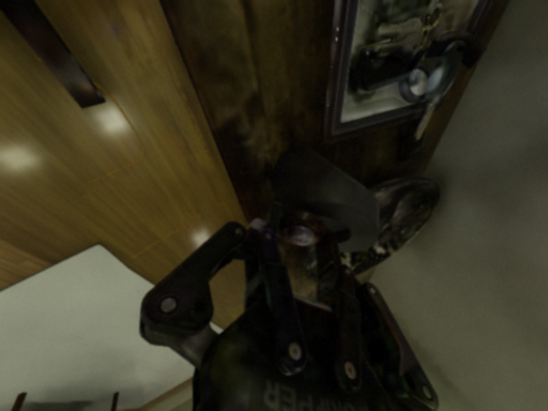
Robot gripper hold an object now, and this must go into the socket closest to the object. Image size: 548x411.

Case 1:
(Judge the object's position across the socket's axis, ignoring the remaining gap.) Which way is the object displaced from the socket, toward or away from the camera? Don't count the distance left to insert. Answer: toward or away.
toward
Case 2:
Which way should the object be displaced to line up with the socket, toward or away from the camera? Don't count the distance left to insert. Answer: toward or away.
away
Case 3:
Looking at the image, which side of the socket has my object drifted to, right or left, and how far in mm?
Left, 23.3 mm
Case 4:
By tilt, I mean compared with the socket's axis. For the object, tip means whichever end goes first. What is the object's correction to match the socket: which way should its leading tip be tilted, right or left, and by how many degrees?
Right, 4 degrees
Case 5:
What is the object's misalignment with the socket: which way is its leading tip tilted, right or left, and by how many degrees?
Left, 4 degrees
